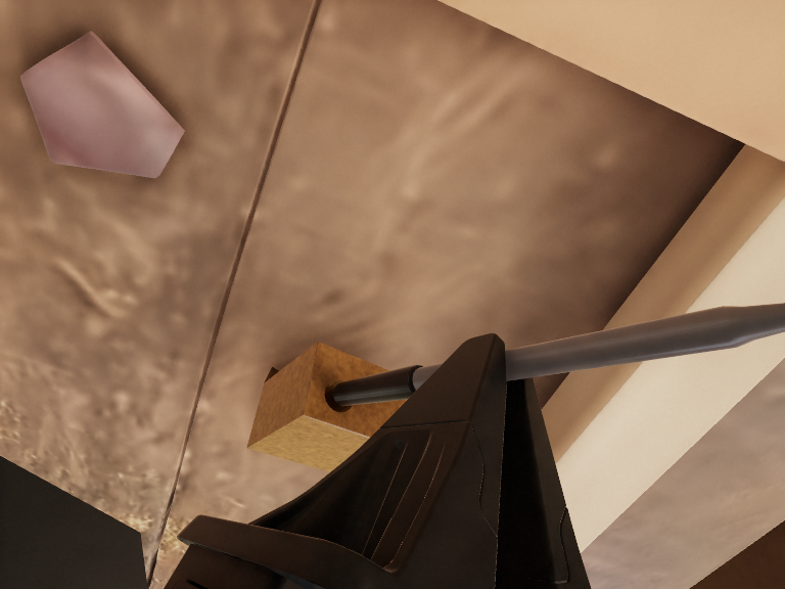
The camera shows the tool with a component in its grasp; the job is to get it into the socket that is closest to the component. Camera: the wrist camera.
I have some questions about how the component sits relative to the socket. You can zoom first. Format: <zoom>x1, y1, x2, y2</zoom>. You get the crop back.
<zoom>300, 360, 410, 470</zoom>
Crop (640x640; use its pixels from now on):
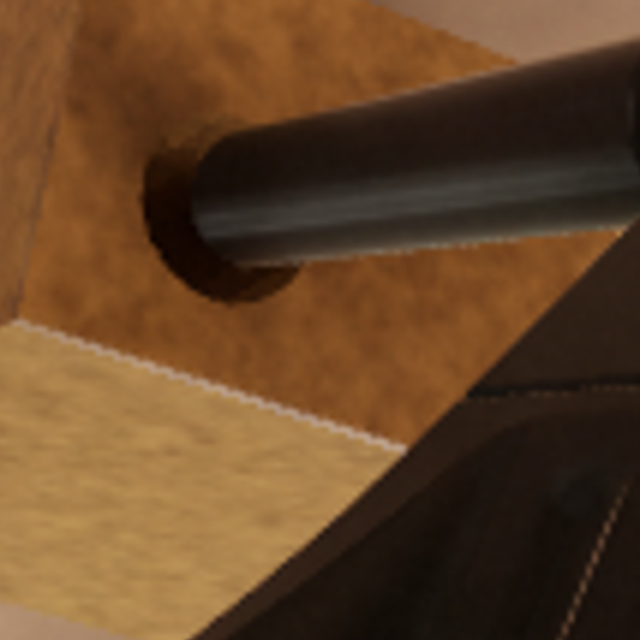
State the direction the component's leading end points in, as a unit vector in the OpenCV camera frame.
[-0.63, 0.24, 0.74]
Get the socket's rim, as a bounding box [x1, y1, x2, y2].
[142, 114, 311, 304]
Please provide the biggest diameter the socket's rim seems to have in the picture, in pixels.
198 px
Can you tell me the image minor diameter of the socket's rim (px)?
164 px
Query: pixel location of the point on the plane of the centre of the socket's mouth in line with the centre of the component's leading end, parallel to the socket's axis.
(222, 208)
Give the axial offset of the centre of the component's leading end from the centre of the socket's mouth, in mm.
1.6 mm
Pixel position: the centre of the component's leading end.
(235, 201)
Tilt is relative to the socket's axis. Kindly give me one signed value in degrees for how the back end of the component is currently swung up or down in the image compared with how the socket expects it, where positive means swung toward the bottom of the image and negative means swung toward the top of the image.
+11°
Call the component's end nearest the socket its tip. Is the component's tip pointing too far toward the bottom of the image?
No
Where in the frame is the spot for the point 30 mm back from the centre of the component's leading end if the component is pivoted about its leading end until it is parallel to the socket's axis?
(511, 42)
